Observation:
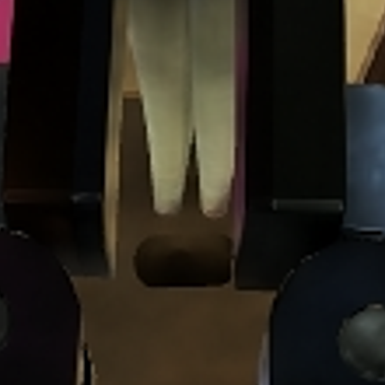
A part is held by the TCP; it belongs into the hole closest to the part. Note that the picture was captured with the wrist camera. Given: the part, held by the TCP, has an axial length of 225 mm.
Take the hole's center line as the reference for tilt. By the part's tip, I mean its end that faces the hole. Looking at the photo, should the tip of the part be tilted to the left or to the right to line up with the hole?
To the right.
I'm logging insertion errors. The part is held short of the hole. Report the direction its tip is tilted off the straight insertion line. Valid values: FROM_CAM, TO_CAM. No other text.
FROM_CAM
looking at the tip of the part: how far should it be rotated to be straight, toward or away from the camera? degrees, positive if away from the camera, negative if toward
-18°
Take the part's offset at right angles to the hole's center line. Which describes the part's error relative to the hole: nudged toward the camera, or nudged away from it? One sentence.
It's nudged away from the camera.
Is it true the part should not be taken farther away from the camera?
Yes
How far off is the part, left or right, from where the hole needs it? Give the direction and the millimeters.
1.9 mm right
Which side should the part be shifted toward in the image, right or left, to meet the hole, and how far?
Left, 1.9 mm
